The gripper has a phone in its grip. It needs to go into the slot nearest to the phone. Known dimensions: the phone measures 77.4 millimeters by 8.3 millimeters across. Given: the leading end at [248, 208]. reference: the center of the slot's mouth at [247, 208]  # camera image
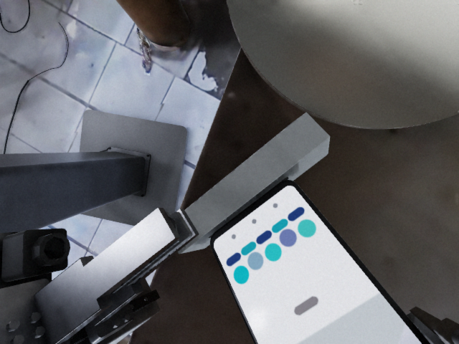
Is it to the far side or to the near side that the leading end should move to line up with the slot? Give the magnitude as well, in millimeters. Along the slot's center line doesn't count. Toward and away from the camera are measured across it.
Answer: Can't tell exactly from this view: probably between 7.0 mm to the far side and 23.0 mm to the far side. I'd look again from closer, or from another side.
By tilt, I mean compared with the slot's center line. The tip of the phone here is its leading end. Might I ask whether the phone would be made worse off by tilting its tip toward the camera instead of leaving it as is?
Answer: No
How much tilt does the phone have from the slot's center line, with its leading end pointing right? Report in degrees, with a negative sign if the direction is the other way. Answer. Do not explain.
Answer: 3
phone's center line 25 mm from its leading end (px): [266, 237]
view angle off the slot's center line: 78 degrees
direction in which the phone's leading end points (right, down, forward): [-0.44, -0.69, 0.57]
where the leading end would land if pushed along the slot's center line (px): [246, 205]
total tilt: 13 degrees
